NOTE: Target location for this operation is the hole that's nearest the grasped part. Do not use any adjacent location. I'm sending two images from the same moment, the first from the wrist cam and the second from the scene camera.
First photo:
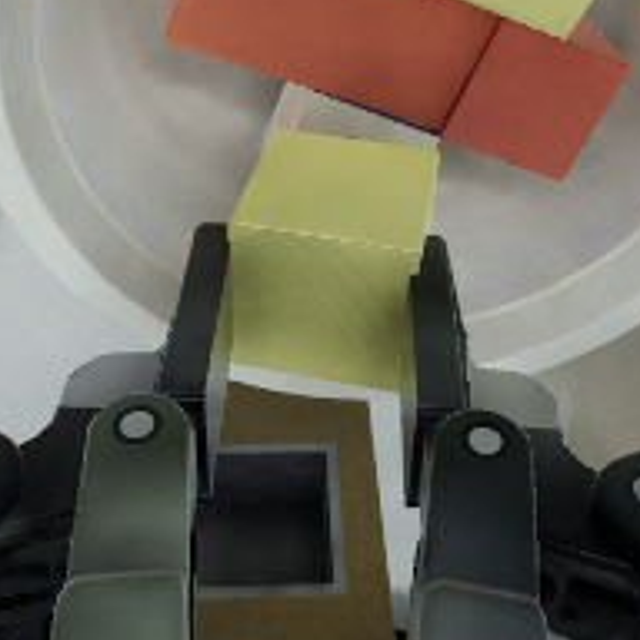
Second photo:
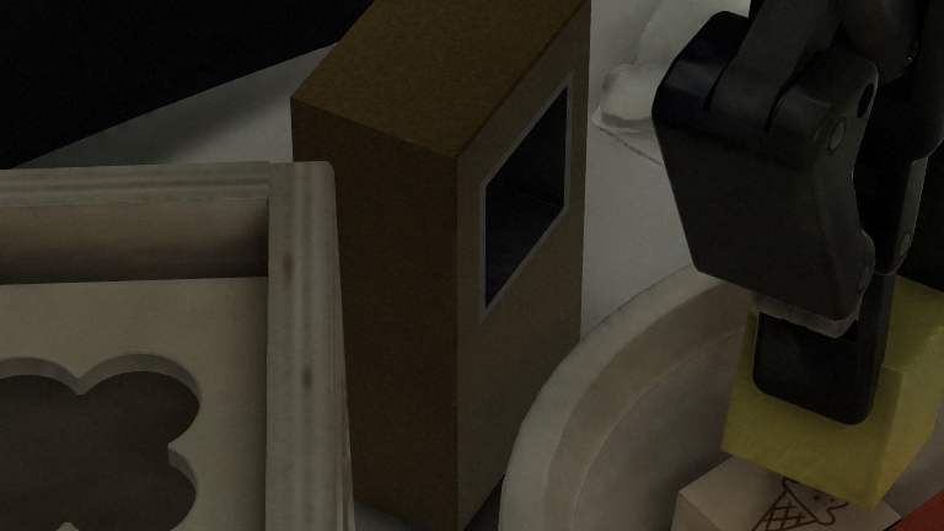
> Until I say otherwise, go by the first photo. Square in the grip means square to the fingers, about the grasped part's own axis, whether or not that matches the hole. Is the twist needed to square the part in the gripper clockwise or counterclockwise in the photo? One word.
counterclockwise

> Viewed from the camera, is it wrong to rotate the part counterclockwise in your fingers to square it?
No

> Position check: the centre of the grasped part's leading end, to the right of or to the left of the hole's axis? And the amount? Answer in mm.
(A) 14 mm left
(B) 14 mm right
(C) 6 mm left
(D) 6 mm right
B

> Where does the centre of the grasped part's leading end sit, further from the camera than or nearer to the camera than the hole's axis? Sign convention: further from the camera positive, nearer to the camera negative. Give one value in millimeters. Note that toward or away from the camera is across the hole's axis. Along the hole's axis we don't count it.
0

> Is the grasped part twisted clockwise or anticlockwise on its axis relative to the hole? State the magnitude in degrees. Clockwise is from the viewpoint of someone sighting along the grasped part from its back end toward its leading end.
15° clockwise

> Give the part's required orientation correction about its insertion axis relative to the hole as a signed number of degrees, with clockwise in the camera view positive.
-15°

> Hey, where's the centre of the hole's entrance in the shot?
x=255, y=514

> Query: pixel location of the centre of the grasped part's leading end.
x=332, y=319

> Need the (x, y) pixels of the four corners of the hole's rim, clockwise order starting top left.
x=185, y=453, x=326, y=451, x=334, y=584, x=171, y=588

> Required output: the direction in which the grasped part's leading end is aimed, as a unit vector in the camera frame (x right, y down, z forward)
[-0.05, 0.87, 0.50]

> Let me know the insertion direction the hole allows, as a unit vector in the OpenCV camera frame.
[-0.05, 0.86, 0.51]

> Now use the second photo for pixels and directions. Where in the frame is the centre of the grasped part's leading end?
x=766, y=345

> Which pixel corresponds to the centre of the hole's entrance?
x=526, y=197

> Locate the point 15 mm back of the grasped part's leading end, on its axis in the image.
x=842, y=374

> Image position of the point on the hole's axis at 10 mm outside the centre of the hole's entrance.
x=573, y=215

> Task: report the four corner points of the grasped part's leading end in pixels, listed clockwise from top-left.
x=813, y=240, x=784, y=376, x=718, y=450, x=747, y=311

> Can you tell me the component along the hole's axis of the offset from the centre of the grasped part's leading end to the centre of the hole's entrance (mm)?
57

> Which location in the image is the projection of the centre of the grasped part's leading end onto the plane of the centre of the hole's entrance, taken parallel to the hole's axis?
x=490, y=238

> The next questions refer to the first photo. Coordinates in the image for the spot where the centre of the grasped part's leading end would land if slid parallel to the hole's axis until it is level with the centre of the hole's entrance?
x=320, y=516

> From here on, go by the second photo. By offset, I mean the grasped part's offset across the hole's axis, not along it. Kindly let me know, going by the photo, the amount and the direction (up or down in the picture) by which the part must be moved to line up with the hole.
Up, 10 mm
